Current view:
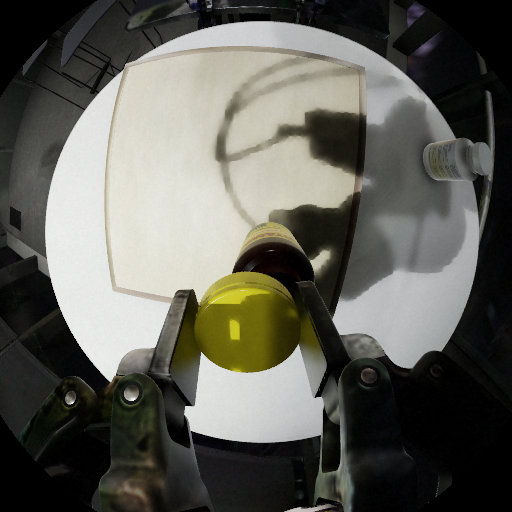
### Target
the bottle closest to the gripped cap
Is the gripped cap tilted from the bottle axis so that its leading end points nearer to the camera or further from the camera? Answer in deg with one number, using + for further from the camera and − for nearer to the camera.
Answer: +1

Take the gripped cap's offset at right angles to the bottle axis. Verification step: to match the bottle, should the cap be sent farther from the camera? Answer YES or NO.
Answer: YES

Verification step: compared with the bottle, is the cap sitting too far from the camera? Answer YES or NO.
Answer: NO
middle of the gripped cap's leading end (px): (247, 316)
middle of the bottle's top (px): (274, 301)
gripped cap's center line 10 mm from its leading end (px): (247, 330)
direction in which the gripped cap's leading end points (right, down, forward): [-0.06, -0.27, 0.96]
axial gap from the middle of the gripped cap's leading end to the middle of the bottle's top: 19.5 mm
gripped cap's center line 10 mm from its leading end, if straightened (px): (245, 331)
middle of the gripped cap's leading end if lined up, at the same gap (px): (276, 323)
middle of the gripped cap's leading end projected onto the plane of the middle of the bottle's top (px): (250, 294)
